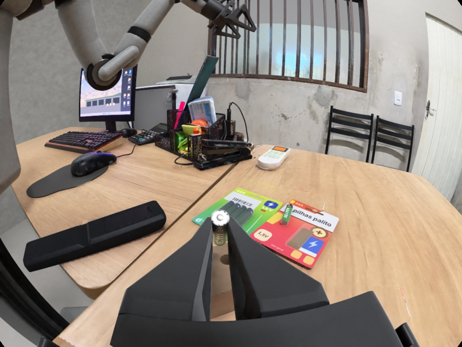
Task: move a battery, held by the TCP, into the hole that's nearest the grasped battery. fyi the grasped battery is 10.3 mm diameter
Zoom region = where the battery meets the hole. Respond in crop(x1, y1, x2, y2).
crop(190, 170, 300, 280)
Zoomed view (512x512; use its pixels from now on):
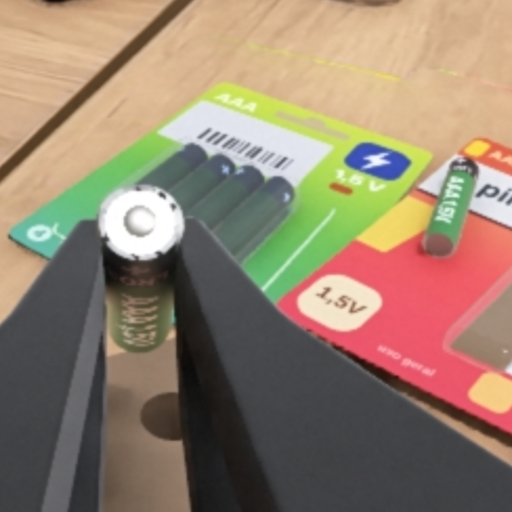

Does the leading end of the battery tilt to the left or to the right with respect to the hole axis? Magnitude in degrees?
left, 1°

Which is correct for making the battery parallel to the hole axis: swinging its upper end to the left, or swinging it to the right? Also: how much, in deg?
left, 1°

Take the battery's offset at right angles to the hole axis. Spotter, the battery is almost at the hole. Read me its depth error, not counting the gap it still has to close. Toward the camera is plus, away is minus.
+2 mm

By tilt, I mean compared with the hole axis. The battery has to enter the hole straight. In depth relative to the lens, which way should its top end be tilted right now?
Away from the lens

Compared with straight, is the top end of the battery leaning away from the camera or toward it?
Toward

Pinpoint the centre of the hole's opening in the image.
(173, 415)

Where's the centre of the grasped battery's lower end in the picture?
(138, 323)

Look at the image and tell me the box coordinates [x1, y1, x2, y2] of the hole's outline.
[140, 392, 206, 440]

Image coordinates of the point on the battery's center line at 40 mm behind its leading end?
(139, 233)

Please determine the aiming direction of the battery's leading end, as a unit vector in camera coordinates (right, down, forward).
[-0.05, 0.57, 0.82]

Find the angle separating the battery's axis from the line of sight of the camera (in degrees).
16°

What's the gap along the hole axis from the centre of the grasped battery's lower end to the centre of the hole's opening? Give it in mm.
25 mm

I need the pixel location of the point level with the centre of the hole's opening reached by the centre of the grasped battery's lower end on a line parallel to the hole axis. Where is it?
(138, 425)

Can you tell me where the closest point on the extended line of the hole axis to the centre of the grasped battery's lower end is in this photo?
(177, 314)

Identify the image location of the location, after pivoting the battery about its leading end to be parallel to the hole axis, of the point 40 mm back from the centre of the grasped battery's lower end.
(140, 107)

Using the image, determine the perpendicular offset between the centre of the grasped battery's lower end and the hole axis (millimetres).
7 mm
